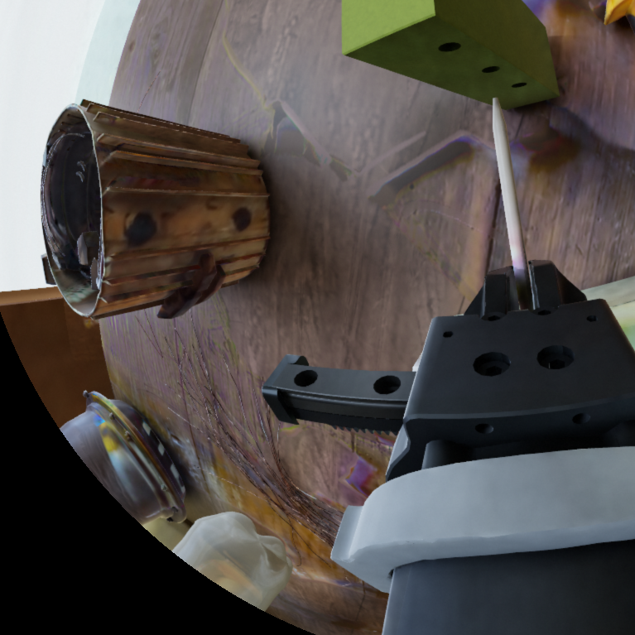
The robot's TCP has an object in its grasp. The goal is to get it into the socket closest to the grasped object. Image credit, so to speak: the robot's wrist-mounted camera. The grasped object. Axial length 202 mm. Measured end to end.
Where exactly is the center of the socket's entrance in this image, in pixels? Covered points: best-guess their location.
x=491, y=69
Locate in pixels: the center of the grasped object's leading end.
x=495, y=98
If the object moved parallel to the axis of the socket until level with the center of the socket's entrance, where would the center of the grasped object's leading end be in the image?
x=490, y=70
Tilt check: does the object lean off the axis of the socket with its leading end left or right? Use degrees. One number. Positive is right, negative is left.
1
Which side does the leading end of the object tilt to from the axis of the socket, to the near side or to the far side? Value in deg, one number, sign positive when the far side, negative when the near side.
4
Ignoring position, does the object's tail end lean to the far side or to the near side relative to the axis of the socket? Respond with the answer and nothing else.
Near side
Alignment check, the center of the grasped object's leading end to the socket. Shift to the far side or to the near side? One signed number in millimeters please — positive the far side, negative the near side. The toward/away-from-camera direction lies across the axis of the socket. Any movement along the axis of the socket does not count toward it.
-1.6
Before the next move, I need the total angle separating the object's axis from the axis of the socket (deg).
5°
